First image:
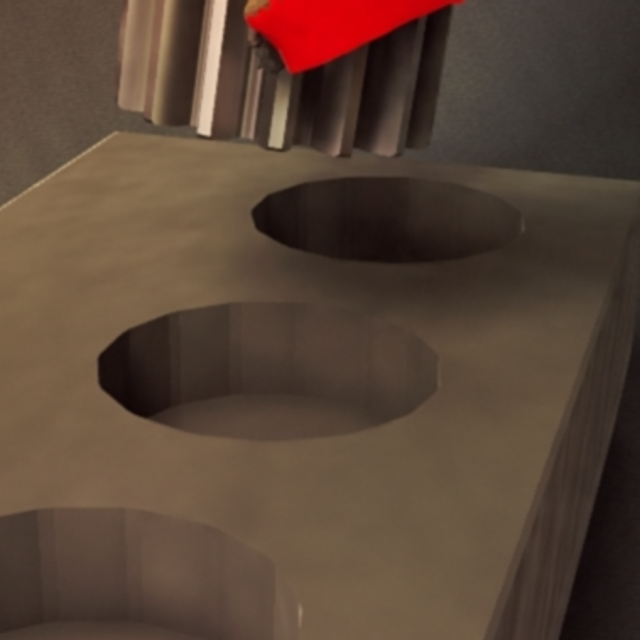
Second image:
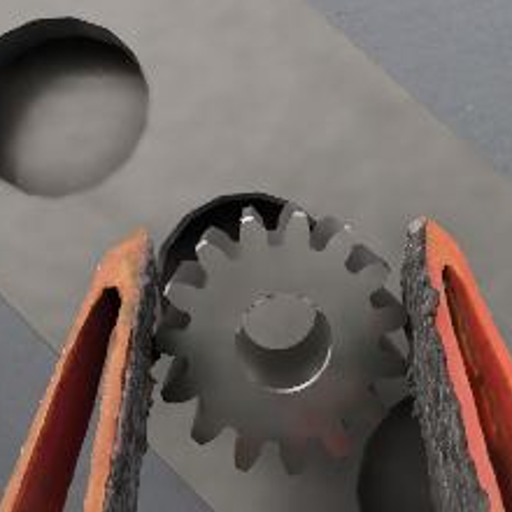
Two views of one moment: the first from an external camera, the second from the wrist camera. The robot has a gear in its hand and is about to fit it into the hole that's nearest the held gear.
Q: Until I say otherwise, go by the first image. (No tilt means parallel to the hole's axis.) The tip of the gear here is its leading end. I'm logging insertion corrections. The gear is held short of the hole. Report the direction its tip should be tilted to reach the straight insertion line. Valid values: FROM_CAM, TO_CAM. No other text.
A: FROM_CAM
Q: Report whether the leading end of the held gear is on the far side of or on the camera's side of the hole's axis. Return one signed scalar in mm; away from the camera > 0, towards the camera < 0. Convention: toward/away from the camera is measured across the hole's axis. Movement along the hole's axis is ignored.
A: +7.3
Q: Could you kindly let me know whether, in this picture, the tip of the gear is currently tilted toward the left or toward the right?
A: The tip is tilted toward the left.
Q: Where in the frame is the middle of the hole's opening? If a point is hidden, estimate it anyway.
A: [269, 364]
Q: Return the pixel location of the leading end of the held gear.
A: [272, 118]
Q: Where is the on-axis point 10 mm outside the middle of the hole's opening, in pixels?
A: [270, 295]
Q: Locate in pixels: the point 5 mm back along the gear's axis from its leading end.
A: [277, 81]
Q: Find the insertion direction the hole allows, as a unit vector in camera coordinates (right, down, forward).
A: [-0.01, 0.91, 0.42]
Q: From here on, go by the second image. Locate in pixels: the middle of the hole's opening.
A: [247, 289]
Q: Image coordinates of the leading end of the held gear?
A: [277, 309]
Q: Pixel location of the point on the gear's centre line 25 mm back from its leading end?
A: [283, 342]
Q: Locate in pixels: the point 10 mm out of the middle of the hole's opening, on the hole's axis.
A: [246, 290]
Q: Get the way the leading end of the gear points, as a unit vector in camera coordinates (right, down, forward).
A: [-0.08, 0.08, 0.99]
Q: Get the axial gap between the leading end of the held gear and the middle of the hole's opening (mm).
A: 32.0 mm
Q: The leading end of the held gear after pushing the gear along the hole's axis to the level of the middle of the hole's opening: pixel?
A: [274, 302]
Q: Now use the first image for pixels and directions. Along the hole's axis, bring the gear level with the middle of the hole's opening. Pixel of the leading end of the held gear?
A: [270, 343]
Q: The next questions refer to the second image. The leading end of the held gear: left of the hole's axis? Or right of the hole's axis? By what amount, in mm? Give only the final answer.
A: Right, 6.6 mm
